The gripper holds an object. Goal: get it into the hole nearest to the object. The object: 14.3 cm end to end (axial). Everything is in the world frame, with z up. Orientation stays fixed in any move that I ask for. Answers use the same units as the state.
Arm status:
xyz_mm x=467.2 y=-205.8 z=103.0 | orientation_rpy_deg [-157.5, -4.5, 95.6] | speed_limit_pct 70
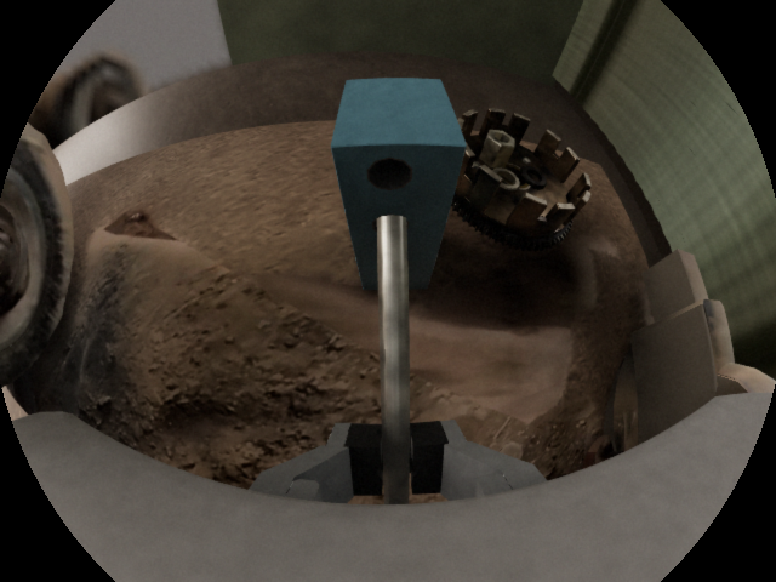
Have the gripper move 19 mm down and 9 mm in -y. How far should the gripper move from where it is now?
x=0.0 y=-9.0 z=-19.0
